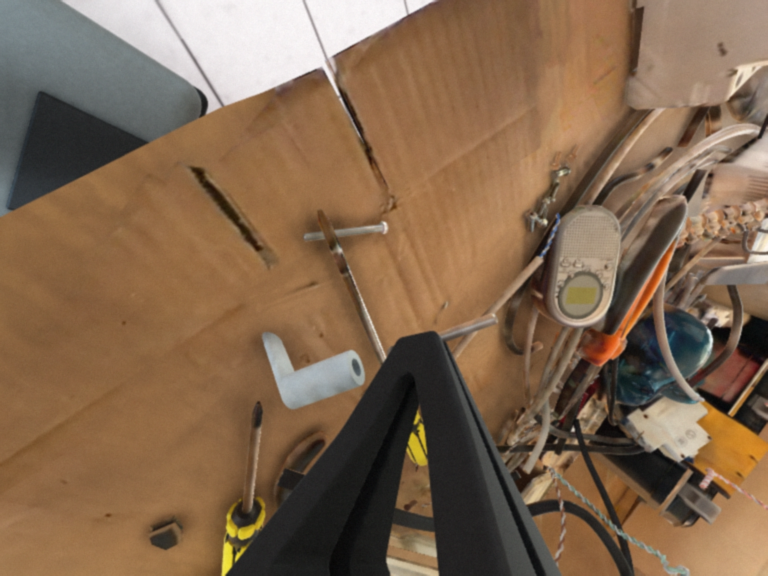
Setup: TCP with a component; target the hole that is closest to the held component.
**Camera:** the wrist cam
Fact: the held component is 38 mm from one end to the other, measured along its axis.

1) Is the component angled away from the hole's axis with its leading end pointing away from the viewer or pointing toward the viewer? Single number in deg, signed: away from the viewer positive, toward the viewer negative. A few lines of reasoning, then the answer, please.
If it were straight, the component would be seen about 74° from end-on
It's seen about 61° from end-on
Its rear end leans 74 - 61 = 13° toward the viewer, so its leading end points away from the viewer
Final answer: 13
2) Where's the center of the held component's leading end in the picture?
[388, 356]
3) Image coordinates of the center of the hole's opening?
[356, 367]
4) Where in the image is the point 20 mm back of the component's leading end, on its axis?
[440, 337]
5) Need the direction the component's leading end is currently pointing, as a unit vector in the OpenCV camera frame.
[-0.81, 0.41, 0.42]
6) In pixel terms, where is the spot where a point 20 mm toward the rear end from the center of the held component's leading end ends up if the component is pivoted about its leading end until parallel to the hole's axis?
[443, 336]
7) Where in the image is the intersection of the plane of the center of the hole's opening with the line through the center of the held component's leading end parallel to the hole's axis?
[356, 368]
